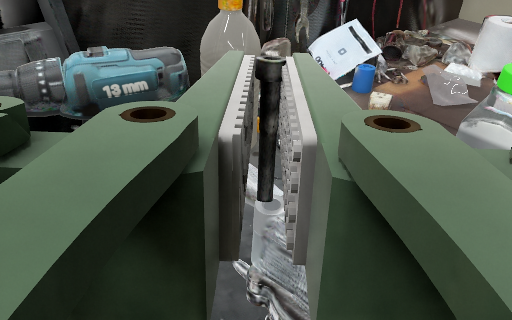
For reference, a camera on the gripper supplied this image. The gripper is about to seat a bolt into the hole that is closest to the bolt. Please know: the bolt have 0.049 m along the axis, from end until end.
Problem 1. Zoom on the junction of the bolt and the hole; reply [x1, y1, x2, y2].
[210, 110, 360, 260]
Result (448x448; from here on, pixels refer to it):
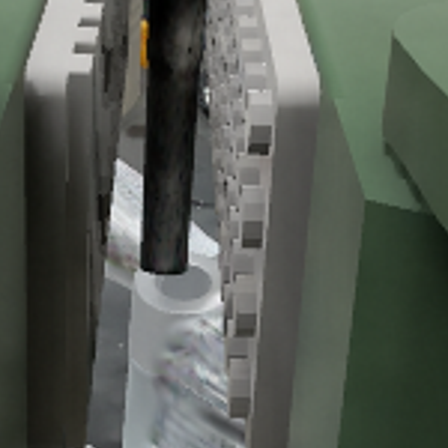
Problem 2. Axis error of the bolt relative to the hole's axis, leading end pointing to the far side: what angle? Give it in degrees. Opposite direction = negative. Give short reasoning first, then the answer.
Leading end at [163, 270]
30 mm back along its center line: [175, 30]
If it were straight, that would be at [179, 39]
The difference has a component of 9.3 px to the far side
At about 4.82 px/mm, that's 9.3 / 4.82 = 1.9 mm
Its top leans asin(1.9 / 30) = 4° that way, so its leading end points to the near side
So: -4
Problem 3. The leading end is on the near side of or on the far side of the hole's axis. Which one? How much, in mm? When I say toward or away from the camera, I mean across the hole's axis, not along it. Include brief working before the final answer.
Leading end at [163, 270], hole at [183, 280]
Gap along the axis ≈ 3.6 mm
Pushed straight in, it lands at [161, 295]
Its miss has a component of 16.0 px to the near side
Scale that way ≈ 5.62 px/mm
Offset = 16.0 / 5.62 = 2.8 mm
So: 2.8 mm to the near side
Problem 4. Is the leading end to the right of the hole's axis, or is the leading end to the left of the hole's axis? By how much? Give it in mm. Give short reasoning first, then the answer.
Leading end at [163, 270], hole at [183, 280]
Gap along the axis ≈ 3.6 mm
Pushed straight in, it lands at [161, 295]
Its miss has a component of 20.4 px left
Scale that way ≈ 8.61 px/mm
Offset = 20.4 / 8.61 = 2.4 mm
So: 2.4 mm left
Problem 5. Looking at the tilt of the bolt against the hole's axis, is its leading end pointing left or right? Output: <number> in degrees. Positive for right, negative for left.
1
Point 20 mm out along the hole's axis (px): [194, 138]
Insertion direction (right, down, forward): [-0.04, 0.83, 0.56]
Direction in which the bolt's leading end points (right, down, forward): [-0.03, 0.86, 0.51]
